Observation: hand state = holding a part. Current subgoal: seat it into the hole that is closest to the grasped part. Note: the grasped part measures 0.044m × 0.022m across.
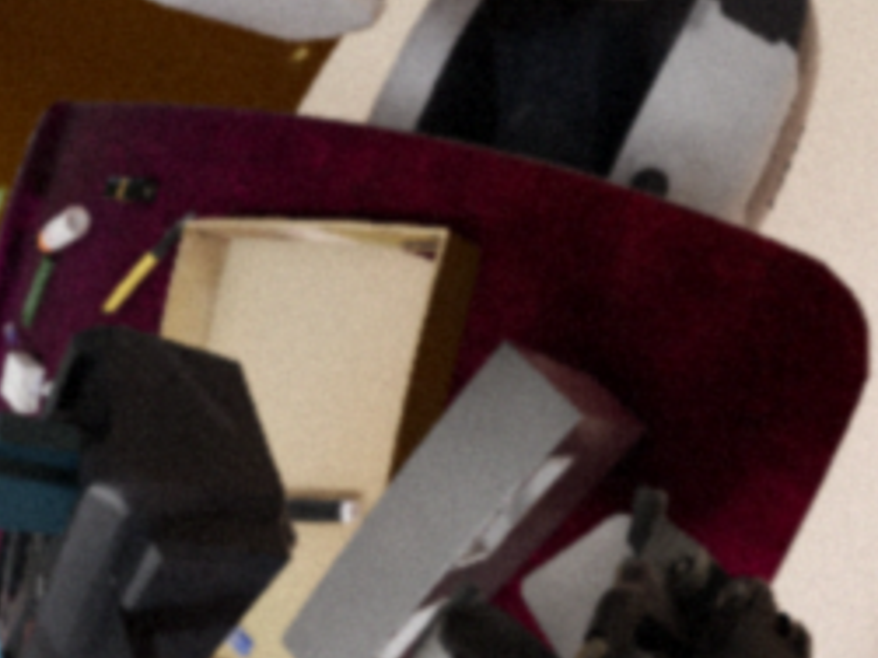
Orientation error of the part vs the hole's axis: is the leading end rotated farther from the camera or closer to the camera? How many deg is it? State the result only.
10.3° farther
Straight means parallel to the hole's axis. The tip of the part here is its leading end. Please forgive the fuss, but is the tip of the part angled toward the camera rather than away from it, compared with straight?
No
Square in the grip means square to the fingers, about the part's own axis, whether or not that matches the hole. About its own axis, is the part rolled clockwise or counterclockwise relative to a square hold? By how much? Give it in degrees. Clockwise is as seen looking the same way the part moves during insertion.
15.5° clockwise
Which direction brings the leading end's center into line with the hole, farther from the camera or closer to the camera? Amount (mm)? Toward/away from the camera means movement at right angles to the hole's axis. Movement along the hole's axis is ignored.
Can't tell exactly from this view: somewhere between 2.0 mm farther and 25.0 mm farther. A closer look or another angle would help.
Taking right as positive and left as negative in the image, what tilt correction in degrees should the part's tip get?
-10.4°
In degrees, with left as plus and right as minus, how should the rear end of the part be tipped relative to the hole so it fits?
-10.4°
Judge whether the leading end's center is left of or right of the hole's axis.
right
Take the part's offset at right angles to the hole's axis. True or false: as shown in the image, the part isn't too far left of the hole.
True
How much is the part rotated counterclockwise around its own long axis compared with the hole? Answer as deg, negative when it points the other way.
-15.8
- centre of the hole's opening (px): [514, 512]
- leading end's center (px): [577, 552]
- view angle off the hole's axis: 76.7°
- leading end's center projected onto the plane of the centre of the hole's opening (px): [524, 497]
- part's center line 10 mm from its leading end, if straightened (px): [598, 573]
